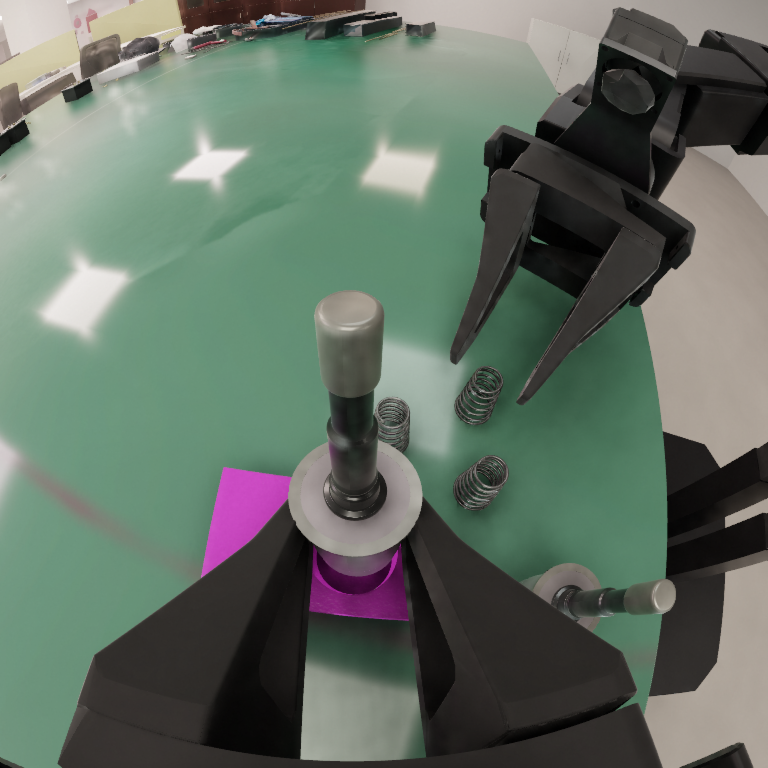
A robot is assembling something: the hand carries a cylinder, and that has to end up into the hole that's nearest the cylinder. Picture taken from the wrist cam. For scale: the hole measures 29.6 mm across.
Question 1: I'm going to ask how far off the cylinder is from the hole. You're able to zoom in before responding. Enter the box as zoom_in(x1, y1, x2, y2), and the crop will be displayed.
zoom_in(160, 290, 500, 630)
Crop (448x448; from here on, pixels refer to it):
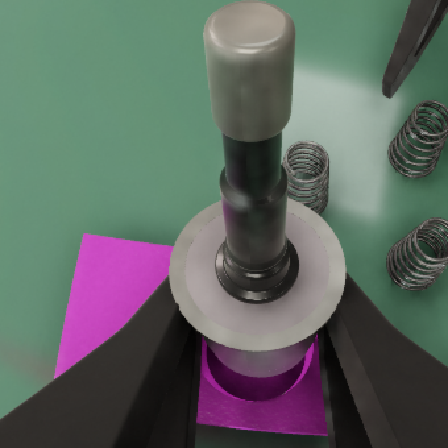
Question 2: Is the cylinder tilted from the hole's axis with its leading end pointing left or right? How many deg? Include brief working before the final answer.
Leading end at (260, 327)
50 mm back along its center line: (254, 213)
If it were straight, that would be at (255, 274)
The difference has a component of 2.4 px left
At about 7.21 px/mm, that's 2.4 / 7.21 = 0.3 mm
Its tail end leans asin(0.3 / 50) = 0° that way
Final answer: 0°
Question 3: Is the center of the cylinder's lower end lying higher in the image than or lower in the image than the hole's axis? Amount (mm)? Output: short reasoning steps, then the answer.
Leading end at (260, 327), hole at (253, 342)
Gap along the axis ≈ 10.6 mm
Pushed straight in, it lands at (260, 333)
Its miss has a component of 10.1 px up in the image
Scale that way ≈ 3.91 px/mm
Offset = 10.1 / 3.91 = 2.6 mm
Final answer: 2.6 mm higher
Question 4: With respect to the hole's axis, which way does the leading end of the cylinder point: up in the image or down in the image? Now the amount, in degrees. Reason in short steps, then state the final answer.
Leading end at (260, 327)
50 mm back along its center line: (254, 213)
If it were straight, that would be at (255, 274)
The difference has a component of 62.6 px up in the image
At about 6.81 px/mm, that's 62.6 / 6.81 = 9.2 mm
Its tail end leans asin(9.2 / 50) = 11° that way, so its leading end points down in the image
Final answer: 11° down
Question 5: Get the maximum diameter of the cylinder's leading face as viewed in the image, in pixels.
107
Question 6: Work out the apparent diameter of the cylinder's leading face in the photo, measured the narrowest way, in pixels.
98
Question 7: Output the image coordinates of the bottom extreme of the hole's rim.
(252, 401)
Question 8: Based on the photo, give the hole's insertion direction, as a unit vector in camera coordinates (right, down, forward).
[-0.05, 0.52, 0.85]
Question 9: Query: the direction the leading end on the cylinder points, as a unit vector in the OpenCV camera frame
[-0.04, 0.67, 0.74]
